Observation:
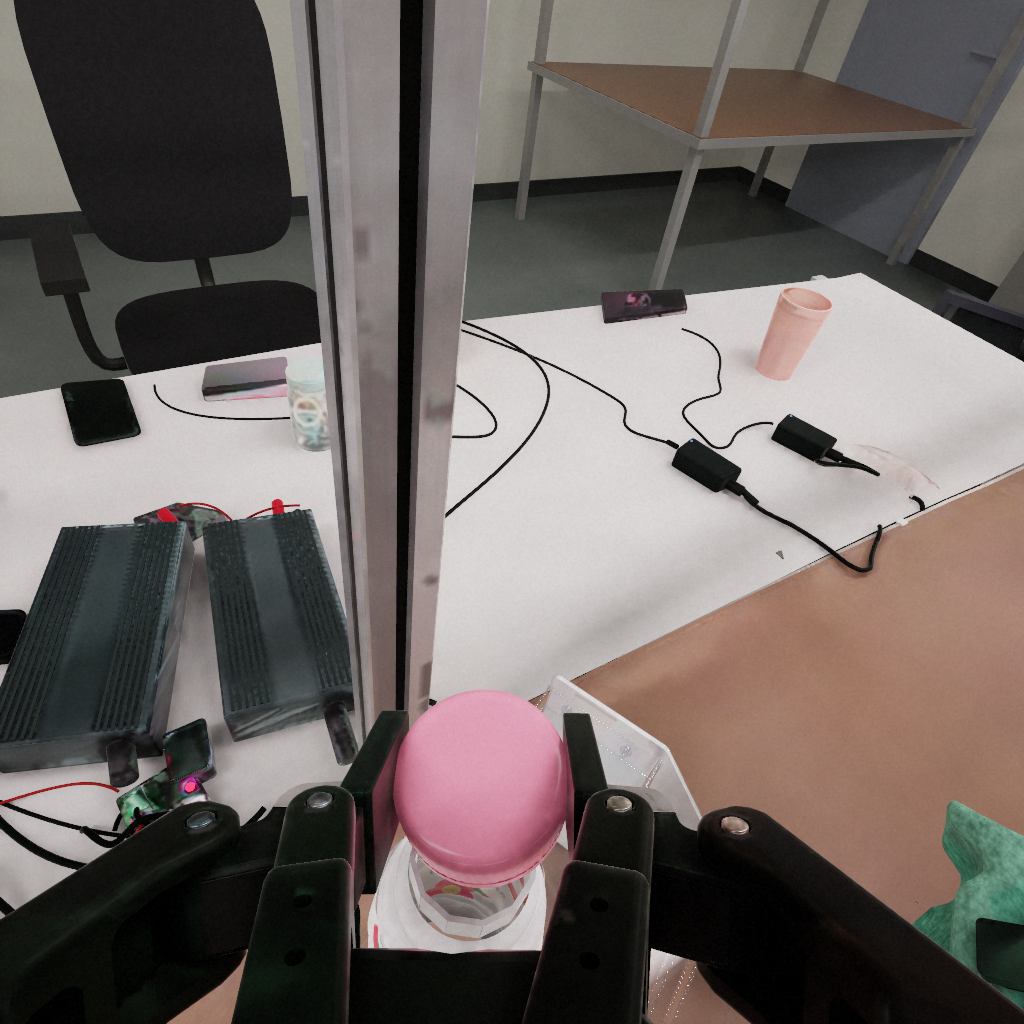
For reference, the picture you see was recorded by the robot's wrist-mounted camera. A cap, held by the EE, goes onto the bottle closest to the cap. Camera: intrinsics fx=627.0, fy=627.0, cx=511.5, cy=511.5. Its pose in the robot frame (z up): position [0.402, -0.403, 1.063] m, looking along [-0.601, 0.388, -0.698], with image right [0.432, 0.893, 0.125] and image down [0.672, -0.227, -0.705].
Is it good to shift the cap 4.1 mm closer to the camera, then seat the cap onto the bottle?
No. Tilt the cap's tail end 7 deg right and 7 deg farther from the camera, pivoting on its leading end. Then make that move, and push it straight on.
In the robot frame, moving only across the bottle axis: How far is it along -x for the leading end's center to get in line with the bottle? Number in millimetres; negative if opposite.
-4.0
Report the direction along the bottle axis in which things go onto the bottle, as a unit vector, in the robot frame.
[0.00, 0.00, -1.00]
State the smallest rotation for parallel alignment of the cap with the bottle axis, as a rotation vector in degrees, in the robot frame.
[-9, -1, 0]
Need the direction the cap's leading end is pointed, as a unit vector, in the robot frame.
[-0.02, 0.16, -0.99]
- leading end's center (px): (484, 792)
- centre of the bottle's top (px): (475, 851)
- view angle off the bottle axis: 17 deg
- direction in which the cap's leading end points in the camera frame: [0.01, 0.64, 0.77]
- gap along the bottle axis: 29.2 mm
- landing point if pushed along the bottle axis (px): (474, 834)
